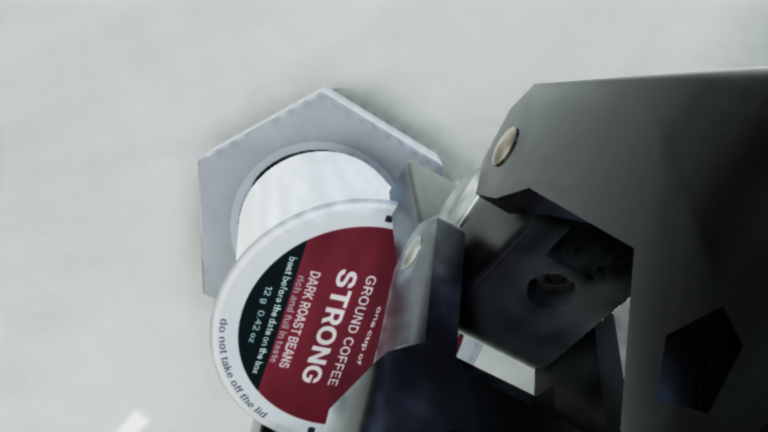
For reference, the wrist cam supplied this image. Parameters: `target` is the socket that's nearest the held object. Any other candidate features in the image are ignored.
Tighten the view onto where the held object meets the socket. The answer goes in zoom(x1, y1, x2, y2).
zoom(190, 40, 520, 370)
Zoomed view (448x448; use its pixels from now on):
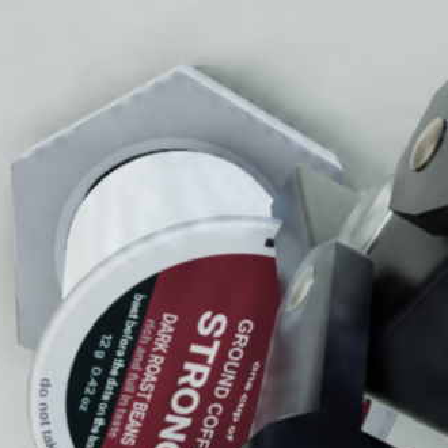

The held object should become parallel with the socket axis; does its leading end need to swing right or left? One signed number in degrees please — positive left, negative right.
-14

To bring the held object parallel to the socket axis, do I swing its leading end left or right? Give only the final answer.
right

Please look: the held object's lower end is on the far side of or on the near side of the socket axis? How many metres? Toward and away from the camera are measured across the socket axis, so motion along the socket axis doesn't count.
near side, 0.0036 m

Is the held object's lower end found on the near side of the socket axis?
yes

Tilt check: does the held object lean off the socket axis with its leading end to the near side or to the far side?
near side

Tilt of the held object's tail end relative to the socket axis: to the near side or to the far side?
far side

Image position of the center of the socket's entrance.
[177, 259]

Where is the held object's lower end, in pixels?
[174, 249]

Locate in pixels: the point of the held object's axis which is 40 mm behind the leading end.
[220, 376]

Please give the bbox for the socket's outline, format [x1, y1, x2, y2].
[65, 148, 288, 364]

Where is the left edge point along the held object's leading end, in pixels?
[67, 234]

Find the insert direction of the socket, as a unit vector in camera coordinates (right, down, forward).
[-0.02, -0.25, 0.97]

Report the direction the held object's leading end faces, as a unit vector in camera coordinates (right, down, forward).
[-0.23, -0.42, 0.88]

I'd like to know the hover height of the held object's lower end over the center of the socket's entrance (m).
0.0066 m

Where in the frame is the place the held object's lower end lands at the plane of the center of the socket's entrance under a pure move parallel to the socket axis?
[177, 239]
